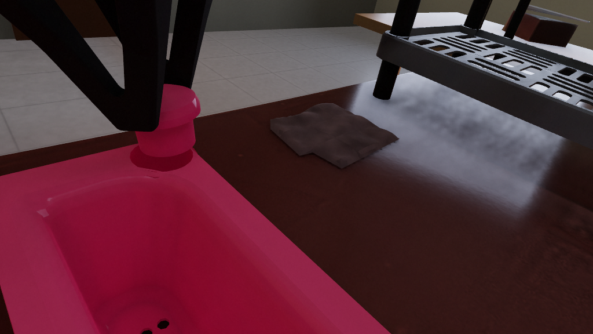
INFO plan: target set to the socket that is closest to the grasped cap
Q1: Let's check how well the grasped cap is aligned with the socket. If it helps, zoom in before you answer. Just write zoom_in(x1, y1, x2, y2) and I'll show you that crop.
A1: zoom_in(110, 90, 230, 210)
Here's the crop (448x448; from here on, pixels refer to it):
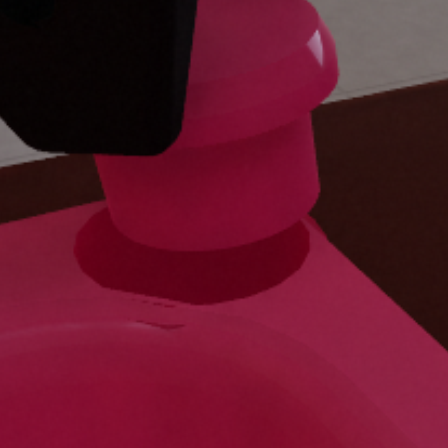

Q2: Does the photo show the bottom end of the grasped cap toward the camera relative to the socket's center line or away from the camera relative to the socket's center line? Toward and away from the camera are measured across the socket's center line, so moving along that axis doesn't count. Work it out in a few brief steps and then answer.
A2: Lower end at (217, 197), socket at (195, 242)
Gap along the axis ≈ 2.9 mm
Pushed straight in, it lands at (218, 219)
Its miss has a component of 21.5 px away from the camera
Scale that way ≈ 4.86 px/mm
Offset = 21.5 / 4.86 = 4.4 mm
Final answer: away

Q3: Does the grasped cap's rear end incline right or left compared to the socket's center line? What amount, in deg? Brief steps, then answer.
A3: Lower end at (217, 197)
10 mm back along its center line: (200, 116)
If it were straight, that would be at (213, 117)
The difference has a component of 12.7 px left
At about 9.99 px/mm, that's 12.7 / 9.99 = 1.3 mm
Its rear end leans asin(1.3 / 10) = 7° that way, so its lower end points right
Final answer: 7° left

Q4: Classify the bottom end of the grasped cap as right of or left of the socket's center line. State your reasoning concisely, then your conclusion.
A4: Lower end at (217, 197), socket at (195, 242)
Gap along the axis ≈ 2.9 mm
Pushed straight in, it lands at (218, 219)
Its miss has a component of 24.0 px right
Scale that way ≈ 9.65 px/mm
Offset = 24.0 / 9.65 = 2.5 mm
Final answer: right
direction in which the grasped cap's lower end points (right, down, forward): [-0.03, 0.83, 0.56]
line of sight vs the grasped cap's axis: 61°
